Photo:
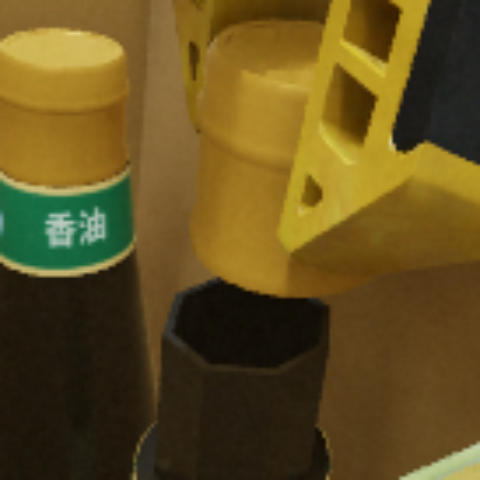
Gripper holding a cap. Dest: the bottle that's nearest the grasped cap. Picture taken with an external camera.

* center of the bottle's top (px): (251, 319)
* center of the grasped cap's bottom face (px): (292, 237)
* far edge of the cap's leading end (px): (296, 189)
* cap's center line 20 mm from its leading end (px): (305, 133)
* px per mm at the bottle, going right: 6.1
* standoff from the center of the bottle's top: 12 mm
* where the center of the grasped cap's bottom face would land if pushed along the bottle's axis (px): (286, 294)
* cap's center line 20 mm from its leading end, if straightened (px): (305, 132)
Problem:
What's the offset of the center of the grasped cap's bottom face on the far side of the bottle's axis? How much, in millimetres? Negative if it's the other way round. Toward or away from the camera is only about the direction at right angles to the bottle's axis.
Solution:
8
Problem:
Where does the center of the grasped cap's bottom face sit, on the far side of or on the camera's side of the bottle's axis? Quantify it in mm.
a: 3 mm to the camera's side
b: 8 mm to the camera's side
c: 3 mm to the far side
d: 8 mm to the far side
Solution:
d
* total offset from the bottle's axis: 9 mm
